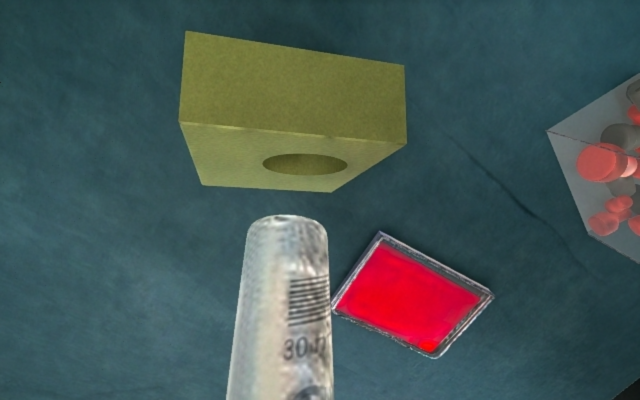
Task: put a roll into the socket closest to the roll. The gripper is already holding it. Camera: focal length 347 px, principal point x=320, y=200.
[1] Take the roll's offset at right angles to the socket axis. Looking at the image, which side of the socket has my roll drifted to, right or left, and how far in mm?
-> Left, 7.2 mm
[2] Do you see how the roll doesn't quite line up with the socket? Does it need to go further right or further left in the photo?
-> It needs to go further right.
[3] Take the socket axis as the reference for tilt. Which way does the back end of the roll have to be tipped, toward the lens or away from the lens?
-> Away from the lens
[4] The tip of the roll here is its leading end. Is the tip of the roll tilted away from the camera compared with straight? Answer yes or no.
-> yes
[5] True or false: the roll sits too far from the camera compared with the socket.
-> True
